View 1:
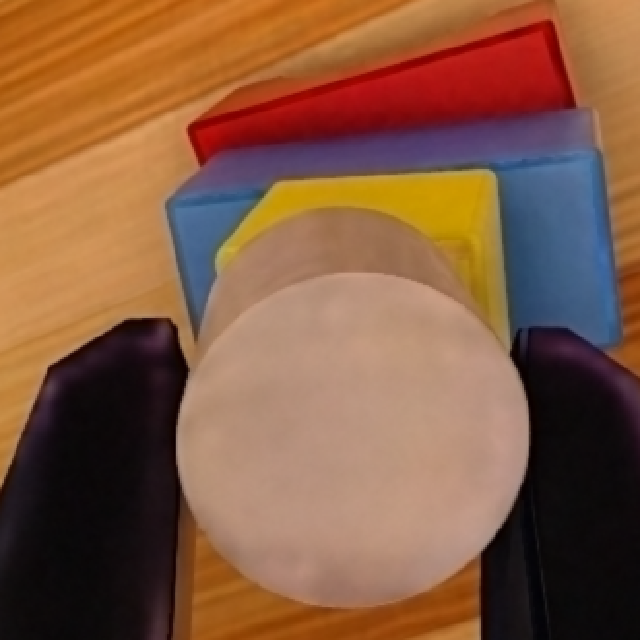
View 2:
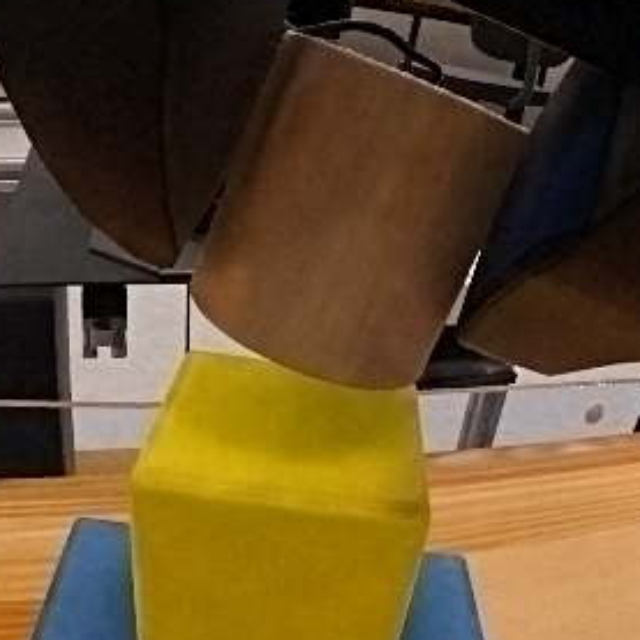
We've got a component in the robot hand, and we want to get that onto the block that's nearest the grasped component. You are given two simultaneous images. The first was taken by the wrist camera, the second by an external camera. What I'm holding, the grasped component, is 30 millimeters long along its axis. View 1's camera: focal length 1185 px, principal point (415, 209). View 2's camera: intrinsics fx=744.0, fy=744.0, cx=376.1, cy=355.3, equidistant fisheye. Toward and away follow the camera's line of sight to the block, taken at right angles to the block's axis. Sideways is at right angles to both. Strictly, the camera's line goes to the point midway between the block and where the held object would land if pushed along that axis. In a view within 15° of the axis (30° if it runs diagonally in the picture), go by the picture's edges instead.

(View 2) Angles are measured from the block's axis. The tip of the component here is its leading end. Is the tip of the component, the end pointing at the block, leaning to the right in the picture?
No
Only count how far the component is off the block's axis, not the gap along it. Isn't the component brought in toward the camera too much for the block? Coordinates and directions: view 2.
No
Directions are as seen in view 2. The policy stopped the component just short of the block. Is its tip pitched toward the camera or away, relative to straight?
Its tip is pitched toward the camera.
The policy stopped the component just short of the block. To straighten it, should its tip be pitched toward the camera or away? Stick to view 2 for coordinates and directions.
Its tip should be pitched away from the camera.
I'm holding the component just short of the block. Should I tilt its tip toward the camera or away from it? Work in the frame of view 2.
Away from the camera.
